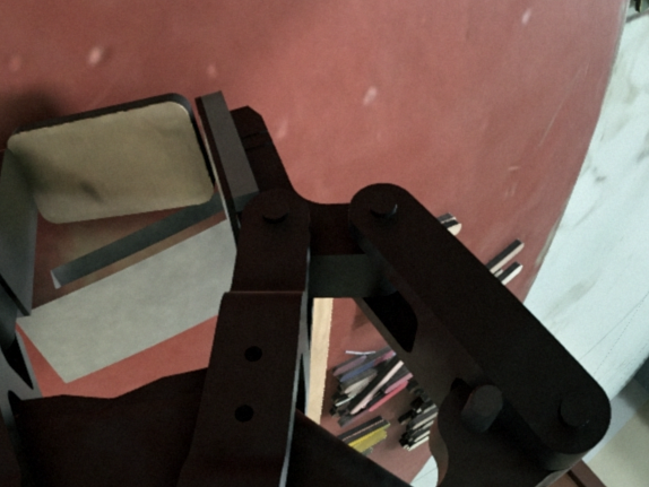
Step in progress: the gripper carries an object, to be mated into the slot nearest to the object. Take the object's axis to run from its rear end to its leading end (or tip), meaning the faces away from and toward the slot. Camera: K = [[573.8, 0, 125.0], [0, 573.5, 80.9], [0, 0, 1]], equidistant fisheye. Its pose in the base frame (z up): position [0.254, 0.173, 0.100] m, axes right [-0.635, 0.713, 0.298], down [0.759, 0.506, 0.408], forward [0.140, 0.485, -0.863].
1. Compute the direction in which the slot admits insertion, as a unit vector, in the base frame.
[0.50, 0.87, 0.00]
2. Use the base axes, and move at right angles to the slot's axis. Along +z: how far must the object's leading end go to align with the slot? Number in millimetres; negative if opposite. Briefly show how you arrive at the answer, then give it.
Move right ≈ 0.1 mm, along [-0.87, 0.50, 0.04]
Move to the far side ≈ -7.2 mm, along [-0.04, 0.02, -1.00]
z: 0.1 × 0.04 + -7.2 × -1.0 = 7.2 mm
Final answer: 7.2
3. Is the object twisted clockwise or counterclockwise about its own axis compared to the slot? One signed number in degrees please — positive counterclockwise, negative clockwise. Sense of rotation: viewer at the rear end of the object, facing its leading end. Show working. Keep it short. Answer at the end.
Across its leading end, its midline runs from [52, 219] to [214, 195]
Matched to the slot, that would run from [48, 244] to [208, 172]
So it's rolled about 29° clockwise
Final answer: -29
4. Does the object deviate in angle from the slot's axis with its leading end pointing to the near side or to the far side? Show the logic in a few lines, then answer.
Leading end at [128, 209]
20 mm back along its center line: [101, 144]
If it were straight, that would be at [103, 151]
The difference has a component of 7.5 px to the far side
At about 2.38 px/mm, that's 7.5 / 2.38 = 3.2 mm
Its rear end leans asin(3.2 / 20) = 9° that way, so its leading end points to the near side
Final answer: Near side
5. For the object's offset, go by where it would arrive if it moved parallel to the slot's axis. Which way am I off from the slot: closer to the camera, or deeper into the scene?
Deeper into the scene.
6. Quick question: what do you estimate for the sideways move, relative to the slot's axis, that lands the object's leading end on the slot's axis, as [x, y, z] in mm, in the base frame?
[0.2, -0.1, 7.2]
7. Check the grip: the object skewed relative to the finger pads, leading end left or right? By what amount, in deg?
3 deg right
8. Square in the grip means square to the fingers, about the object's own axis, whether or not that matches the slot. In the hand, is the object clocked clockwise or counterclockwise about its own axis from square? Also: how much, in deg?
15 deg clockwise
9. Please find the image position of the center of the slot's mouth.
[142, 238]
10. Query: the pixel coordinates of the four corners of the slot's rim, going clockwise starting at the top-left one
[50, 270], [223, 188], [235, 204], [55, 289]
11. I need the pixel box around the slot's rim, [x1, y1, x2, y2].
[50, 188, 235, 289]
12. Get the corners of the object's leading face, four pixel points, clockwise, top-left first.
[55, 213], [215, 190], [213, 202], [49, 224]
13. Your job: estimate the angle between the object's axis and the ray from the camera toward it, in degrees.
58
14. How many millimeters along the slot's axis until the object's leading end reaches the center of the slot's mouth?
4.8 mm
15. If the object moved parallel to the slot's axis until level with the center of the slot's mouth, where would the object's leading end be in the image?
[134, 221]
